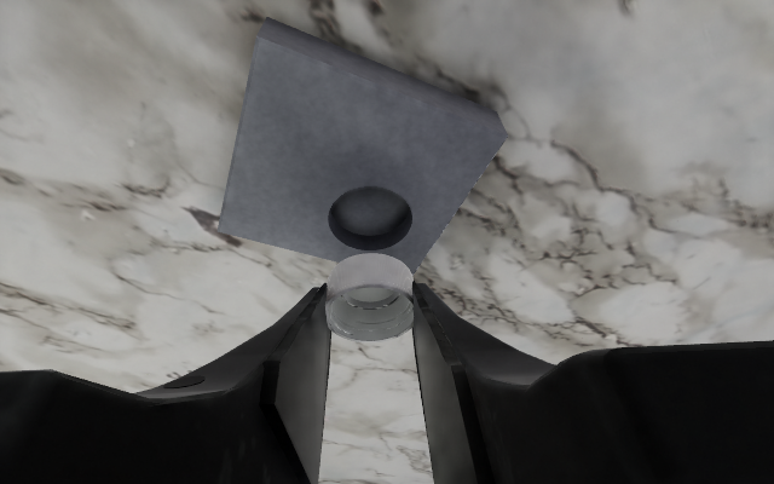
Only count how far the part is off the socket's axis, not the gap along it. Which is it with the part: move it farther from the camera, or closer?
Move it closer to the camera, 7 mm.
